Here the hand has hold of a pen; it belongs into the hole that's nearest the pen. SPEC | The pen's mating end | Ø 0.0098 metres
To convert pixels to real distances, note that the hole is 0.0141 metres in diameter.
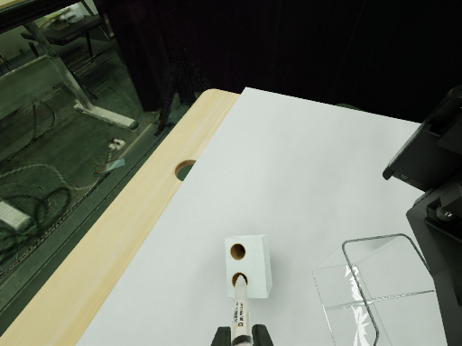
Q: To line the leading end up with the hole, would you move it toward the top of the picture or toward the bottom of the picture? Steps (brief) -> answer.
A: Leading end at (240, 277), hole at (239, 281)
Gap along the axis ≈ 2.8 mm
Pushed straight in, it lands at (241, 276)
Its miss has a component of 5.0 px toward the top of the picture
Scale that way ≈ 1.17 px/mm
Offset = 5.0 / 1.17 = 4.3 mm
Answer: Down
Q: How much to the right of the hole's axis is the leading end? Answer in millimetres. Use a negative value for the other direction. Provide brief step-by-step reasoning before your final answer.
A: Leading end at (240, 277), hole at (239, 281)
Gap along the axis ≈ 2.8 mm
Pushed straight in, it lands at (241, 276)
Its miss has a component of 1.9 px right
Scale that way ≈ 1.06 px/mm
Offset = 1.9 / 1.06 = 1.8 mm
Answer: 1.8
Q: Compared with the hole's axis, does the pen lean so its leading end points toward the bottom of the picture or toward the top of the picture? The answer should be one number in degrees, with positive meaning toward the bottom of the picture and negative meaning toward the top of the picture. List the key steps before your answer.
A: Leading end at (240, 277)
50 mm back along its center line: (241, 304)
If it were straight, that would be at (224, 294)
The difference has a component of 9.3 px toward the bottom of the picture
At about 1.6 px/mm, that's 9.3 / 1.6 = 5.8 mm
Its back end leans asin(5.8 / 50) = 7° that way, so its leading end points toward the top of the picture
Answer: -7
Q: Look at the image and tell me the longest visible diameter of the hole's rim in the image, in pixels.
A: 17
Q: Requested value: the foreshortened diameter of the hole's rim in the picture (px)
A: 15
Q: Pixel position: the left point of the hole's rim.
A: (232, 280)
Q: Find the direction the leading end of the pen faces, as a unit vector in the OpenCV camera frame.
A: [0.04, 0.11, 0.99]
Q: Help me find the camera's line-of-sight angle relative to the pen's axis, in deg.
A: 19
